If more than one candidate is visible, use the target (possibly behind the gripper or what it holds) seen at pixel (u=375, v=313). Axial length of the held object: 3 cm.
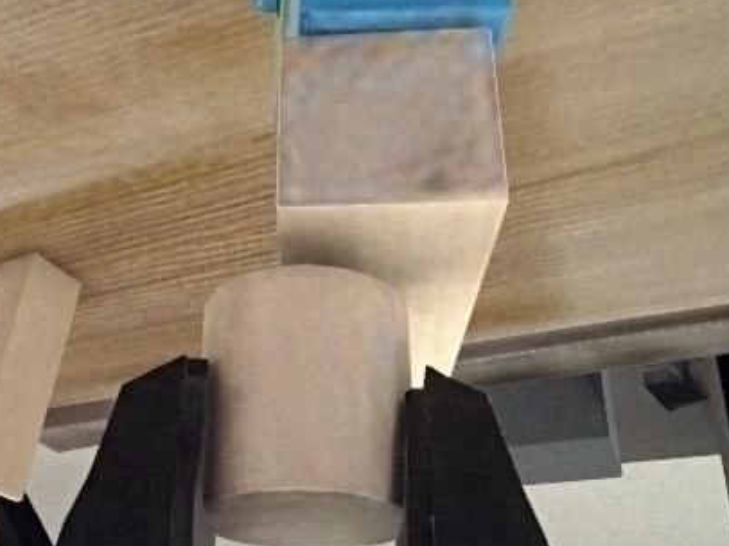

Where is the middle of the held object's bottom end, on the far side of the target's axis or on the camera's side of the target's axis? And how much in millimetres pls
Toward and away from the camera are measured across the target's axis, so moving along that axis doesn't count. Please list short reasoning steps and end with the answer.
Leading end at (305, 314), target at (375, 313)
Gap along the axis ≈ 6.9 mm
Pushed straight on, it lands at (305, 272)
Its miss has a component of 42.1 px towards the camera
Scale that way ≈ 3.21 px/mm
Offset = 42.1 / 3.21 = 13.1 mm
Answer: Camera's side, 13.1 mm
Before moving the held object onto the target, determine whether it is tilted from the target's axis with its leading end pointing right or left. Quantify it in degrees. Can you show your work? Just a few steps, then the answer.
Leading end at (305, 314)
30 mm back along its center line: (303, 523)
If it were straight, that would be at (302, 523)
The difference has a component of 1.2 px right
At about 7.87 px/mm, that's 1.2 / 7.87 = 0.2 mm
Its rear end leans asin(0.2 / 30) = 0° that way
Answer: 0°
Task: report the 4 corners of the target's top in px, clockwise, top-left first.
(274, 204), (511, 202), (447, 390), (284, 388)
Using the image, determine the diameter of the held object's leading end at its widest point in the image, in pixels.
203 px
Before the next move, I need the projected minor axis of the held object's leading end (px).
94 px
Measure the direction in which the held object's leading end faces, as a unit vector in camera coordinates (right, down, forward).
[0.05, -0.90, 0.44]
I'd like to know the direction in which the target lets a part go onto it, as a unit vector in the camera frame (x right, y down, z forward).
[0.06, -0.90, 0.44]
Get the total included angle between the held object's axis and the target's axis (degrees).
0°
